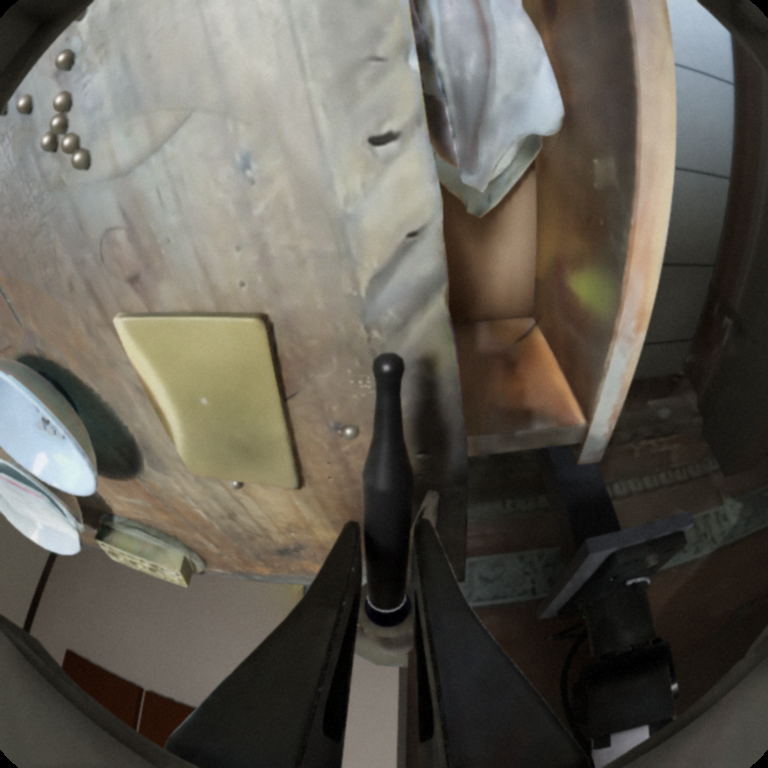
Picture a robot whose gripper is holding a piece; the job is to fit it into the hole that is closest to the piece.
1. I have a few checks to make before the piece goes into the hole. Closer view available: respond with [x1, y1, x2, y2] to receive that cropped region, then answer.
[320, 500, 490, 670]
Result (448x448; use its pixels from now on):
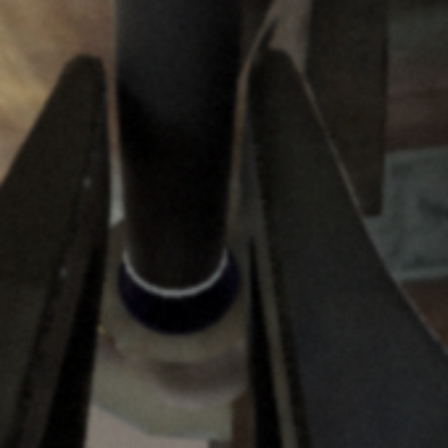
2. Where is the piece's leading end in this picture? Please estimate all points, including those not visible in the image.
(175, 263)
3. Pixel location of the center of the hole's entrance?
(178, 279)
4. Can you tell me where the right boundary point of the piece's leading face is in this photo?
(221, 263)
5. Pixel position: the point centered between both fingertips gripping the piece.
(179, 85)
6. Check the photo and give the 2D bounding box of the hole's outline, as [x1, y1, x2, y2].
[123, 229, 233, 330]
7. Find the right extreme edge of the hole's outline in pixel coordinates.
(234, 277)
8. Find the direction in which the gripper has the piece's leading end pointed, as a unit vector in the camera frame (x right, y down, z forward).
[0.00, 0.91, 0.42]
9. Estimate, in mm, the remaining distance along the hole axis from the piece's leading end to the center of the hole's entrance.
Unclear from nearly end-on: about 6 to 21 mm. A side view would help.
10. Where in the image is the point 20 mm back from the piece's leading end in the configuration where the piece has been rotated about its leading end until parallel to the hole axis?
(163, 220)
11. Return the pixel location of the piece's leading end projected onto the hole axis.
(173, 259)
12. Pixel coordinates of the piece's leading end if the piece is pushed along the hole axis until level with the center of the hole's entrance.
(180, 283)
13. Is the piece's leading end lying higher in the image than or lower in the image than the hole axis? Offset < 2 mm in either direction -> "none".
none
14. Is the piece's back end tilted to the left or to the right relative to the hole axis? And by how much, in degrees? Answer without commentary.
4° right
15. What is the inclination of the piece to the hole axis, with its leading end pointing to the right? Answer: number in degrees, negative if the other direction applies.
-4
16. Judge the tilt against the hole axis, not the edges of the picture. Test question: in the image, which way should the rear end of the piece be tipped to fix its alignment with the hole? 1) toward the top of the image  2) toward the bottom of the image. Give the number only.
2
